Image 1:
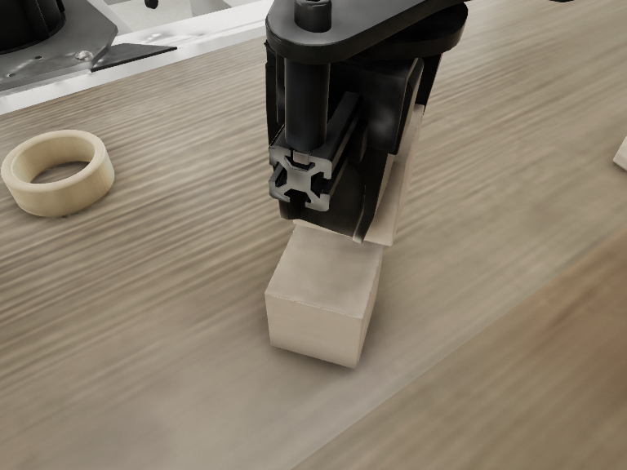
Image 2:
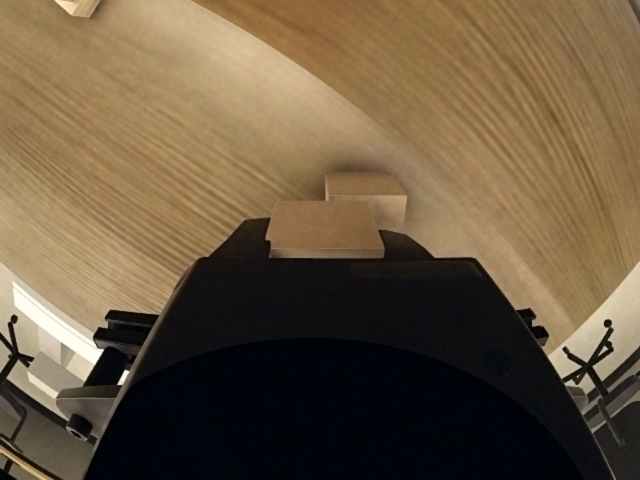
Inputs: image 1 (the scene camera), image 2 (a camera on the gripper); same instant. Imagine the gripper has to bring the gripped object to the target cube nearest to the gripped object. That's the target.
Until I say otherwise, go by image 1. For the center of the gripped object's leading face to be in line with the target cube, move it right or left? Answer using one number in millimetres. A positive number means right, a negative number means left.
-6.9
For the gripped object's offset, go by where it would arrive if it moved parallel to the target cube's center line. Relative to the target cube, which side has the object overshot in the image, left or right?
Right
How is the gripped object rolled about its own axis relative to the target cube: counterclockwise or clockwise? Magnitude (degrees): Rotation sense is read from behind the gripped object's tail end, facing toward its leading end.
clockwise, 0.9°
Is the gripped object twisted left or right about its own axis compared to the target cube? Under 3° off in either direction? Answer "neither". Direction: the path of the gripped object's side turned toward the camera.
neither
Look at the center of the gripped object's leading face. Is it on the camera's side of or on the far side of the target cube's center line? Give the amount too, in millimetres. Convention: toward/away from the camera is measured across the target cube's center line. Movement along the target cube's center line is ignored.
far side, 15.9 mm
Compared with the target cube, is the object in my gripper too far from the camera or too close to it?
It's too far from the camera.
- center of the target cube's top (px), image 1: (327, 267)
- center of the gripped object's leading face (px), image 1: (354, 202)
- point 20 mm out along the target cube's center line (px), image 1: (328, 218)
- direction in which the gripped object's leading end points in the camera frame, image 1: [0.00, 0.69, 0.72]
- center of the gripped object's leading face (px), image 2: (321, 240)
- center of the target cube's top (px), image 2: (366, 231)
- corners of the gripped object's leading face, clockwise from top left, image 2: (275, 200), (367, 200), (361, 274), (281, 274)
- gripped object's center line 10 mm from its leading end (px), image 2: (321, 256)
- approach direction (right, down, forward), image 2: [-0.02, -0.50, 0.87]
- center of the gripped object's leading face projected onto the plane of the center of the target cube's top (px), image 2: (320, 224)
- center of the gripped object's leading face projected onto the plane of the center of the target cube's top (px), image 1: (352, 229)
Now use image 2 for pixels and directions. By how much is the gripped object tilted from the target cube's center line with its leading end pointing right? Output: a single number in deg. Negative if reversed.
0.5
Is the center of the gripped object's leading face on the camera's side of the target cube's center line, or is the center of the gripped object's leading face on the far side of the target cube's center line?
camera's side
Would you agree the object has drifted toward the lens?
Yes
